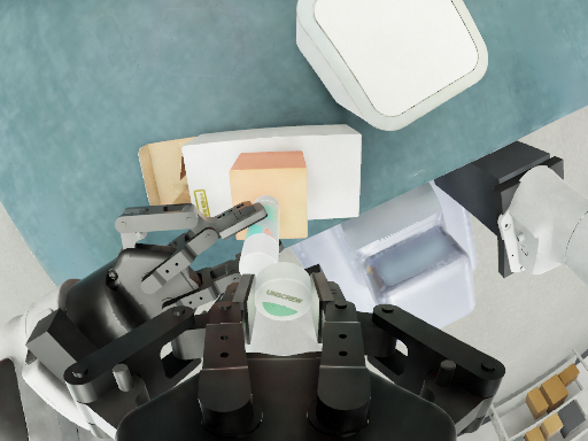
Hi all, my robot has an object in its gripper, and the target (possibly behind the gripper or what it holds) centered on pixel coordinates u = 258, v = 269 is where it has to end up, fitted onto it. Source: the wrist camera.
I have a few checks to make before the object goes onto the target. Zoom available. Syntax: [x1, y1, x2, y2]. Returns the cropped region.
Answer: [200, 200, 350, 350]
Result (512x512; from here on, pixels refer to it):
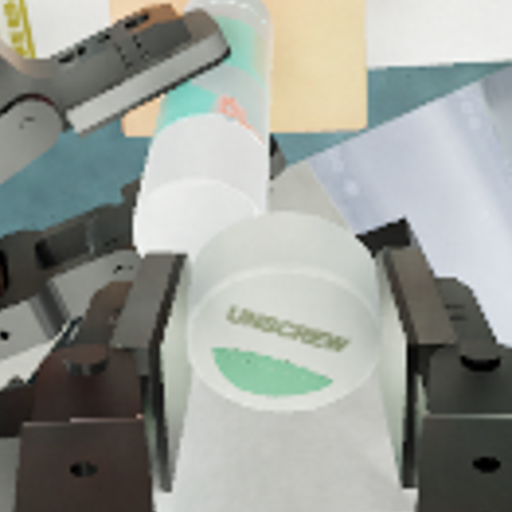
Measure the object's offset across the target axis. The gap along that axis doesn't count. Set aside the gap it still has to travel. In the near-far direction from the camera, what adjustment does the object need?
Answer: Move it farther from the camera.
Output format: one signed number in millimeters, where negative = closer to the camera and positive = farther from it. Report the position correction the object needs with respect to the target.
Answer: 3.7
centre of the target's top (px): (198, 237)
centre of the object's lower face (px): (283, 289)
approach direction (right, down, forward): [-0.02, -0.44, 0.90]
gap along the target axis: 17.9 mm
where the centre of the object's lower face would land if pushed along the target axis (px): (284, 227)
